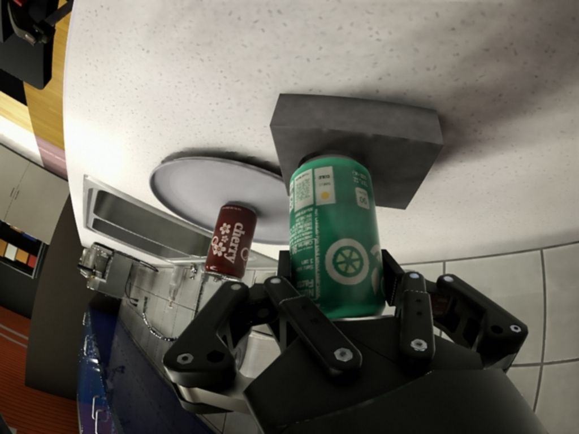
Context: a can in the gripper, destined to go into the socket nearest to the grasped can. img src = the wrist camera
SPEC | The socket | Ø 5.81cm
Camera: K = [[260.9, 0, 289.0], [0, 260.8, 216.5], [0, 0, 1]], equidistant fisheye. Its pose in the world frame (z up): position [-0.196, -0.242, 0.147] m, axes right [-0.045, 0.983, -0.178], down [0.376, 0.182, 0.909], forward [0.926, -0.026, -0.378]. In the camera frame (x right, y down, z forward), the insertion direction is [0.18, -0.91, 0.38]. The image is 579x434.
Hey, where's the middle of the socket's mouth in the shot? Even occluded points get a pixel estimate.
x=334, y=173
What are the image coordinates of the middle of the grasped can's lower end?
x=329, y=173
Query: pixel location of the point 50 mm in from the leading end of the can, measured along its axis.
x=334, y=239
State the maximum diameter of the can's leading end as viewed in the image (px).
65 px
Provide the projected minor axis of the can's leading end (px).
36 px
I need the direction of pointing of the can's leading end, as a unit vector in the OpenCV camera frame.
[0.01, -0.91, 0.41]
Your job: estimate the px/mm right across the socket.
1.3
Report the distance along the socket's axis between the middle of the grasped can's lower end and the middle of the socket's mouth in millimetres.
9.0 mm
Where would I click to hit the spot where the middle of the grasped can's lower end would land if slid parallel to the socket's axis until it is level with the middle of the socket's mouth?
x=331, y=163
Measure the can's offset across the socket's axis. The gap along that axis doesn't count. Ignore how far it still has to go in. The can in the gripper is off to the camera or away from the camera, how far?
To the camera, 12.7 mm.
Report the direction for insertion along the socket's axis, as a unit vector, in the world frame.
[0.00, 0.00, -1.00]
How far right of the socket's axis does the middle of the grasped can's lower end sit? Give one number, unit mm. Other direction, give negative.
-3.7
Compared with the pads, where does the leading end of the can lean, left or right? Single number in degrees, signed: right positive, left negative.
1
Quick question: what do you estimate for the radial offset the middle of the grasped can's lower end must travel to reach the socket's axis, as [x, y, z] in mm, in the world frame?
[12.1, 5.2, 0.0]
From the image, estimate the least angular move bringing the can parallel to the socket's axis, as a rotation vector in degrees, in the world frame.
[10, 2, 0]
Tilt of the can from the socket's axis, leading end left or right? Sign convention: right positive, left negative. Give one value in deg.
-10
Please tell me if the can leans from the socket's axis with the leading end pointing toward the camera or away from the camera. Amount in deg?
Away, 1 deg
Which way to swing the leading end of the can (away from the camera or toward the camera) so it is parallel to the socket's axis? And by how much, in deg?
Toward, 1 deg
